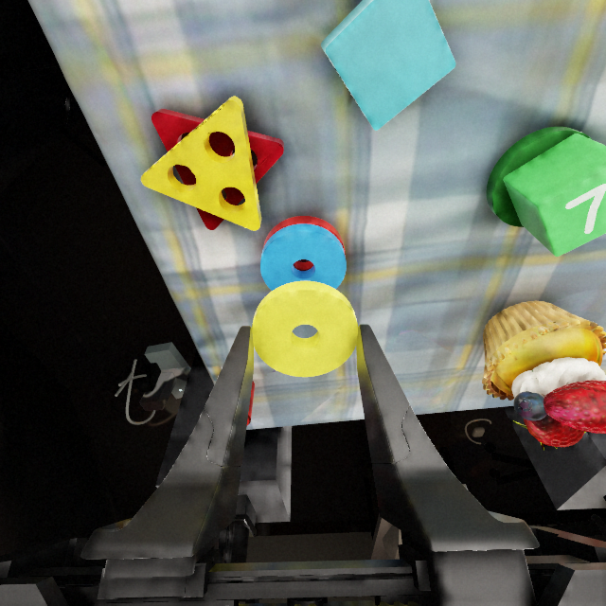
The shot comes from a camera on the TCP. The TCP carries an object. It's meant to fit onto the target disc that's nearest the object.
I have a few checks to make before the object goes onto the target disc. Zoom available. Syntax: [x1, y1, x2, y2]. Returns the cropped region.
[200, 120, 450, 370]
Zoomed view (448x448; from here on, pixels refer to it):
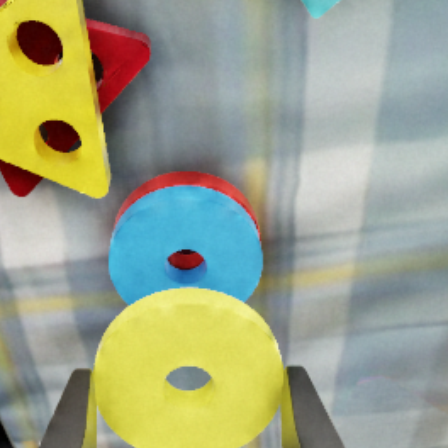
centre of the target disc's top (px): (185, 267)
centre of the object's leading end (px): (188, 369)
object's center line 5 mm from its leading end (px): (188, 381)
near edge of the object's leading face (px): (186, 286)
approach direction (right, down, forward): [-0.01, -0.65, 0.76]
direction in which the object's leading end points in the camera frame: [-0.01, -0.50, 0.87]
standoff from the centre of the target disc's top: 38 mm
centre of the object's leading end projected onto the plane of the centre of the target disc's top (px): (186, 275)
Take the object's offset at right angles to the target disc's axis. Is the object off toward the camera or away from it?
away
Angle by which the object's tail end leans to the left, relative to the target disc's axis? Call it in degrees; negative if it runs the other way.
0
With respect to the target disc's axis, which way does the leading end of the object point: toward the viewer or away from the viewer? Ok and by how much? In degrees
11° away
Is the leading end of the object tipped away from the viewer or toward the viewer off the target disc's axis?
away
